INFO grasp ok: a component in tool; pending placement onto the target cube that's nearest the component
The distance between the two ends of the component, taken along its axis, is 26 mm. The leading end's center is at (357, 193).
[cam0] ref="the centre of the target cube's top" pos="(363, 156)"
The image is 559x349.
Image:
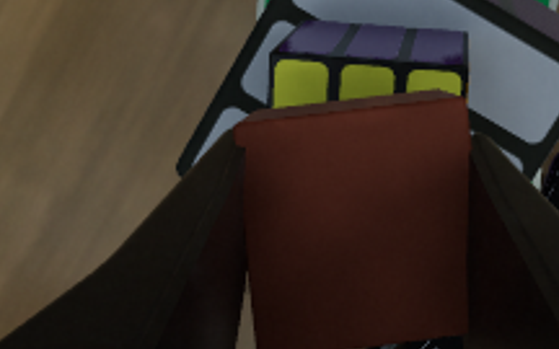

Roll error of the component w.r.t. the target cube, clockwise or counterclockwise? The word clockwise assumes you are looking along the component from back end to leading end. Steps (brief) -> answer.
Across its leading end, its midline runs from (262, 206) to (451, 182)
Matched to the target cube, that would run from (262, 189) to (452, 198)
So it's rolled about 10° counterclockwise
Answer: counterclockwise
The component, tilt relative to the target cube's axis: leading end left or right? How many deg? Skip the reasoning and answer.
4 degrees left
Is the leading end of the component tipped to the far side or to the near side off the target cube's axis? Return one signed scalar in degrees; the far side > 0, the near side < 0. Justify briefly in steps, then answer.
If it were straight, the component would be seen about 21° from end-on
It's seen about 8° from end-on
Its back end leans 21 - 8 = 13° to the near side, so its leading end points to the far side
Answer: 13
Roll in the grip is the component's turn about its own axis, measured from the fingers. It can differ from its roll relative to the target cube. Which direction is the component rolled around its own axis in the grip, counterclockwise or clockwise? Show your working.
Across its leading end, its midline runs from (262, 206) to (451, 182)
Square in the fingers, that would run from (261, 191) to (452, 196)
So it's rolled about 8° counterclockwise
Answer: counterclockwise
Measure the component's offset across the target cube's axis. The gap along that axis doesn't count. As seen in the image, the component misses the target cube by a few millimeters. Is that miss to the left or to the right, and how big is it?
To the right, 0.9 mm
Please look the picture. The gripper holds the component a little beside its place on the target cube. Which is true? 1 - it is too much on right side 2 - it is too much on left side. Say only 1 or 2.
1
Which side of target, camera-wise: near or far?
Far.
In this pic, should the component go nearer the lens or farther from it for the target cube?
Nearer
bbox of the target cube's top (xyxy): [260, 51, 470, 259]
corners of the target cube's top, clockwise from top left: (268, 51), (470, 66), (455, 259), (260, 242)
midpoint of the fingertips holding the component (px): (347, 152)
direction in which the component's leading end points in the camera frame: [-0.08, 0.06, 1.00]
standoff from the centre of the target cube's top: 9.2 mm
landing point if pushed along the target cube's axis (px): (365, 171)
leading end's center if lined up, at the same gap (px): (355, 177)
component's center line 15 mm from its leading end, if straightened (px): (344, 237)
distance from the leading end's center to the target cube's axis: 2.3 mm
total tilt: 14 degrees
